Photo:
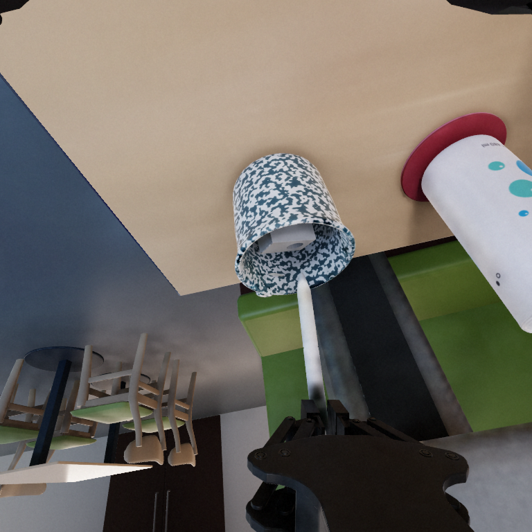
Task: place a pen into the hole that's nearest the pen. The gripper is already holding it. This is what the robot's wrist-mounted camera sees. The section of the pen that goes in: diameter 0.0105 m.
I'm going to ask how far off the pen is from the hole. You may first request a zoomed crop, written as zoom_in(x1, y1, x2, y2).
zoom_in(250, 220, 360, 330)
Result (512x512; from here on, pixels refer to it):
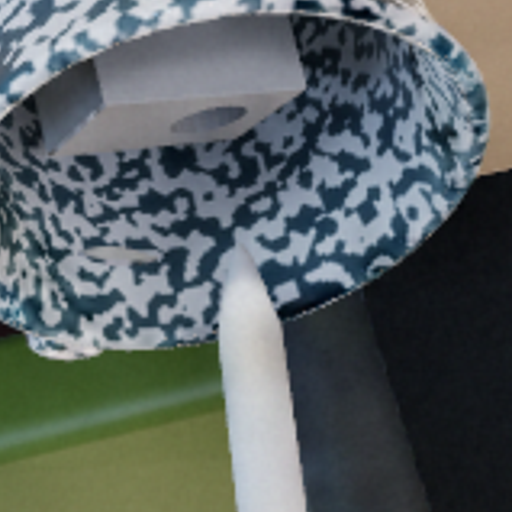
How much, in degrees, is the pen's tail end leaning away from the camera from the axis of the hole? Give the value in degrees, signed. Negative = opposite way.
-16
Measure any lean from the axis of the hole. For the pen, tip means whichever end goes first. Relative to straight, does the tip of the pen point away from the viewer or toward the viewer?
away
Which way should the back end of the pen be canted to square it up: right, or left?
It should be canted right.
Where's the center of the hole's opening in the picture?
(208, 120)
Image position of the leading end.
(238, 243)
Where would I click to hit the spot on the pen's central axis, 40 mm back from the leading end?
(266, 470)
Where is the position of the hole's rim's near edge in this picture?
(205, 109)
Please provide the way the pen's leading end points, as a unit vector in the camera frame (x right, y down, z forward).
[-0.05, -0.88, 0.47]
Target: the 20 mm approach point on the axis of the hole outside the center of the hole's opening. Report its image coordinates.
(234, 226)
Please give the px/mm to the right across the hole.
5.6
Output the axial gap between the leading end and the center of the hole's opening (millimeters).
24.3 mm
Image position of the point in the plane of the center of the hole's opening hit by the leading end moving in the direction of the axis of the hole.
(206, 111)
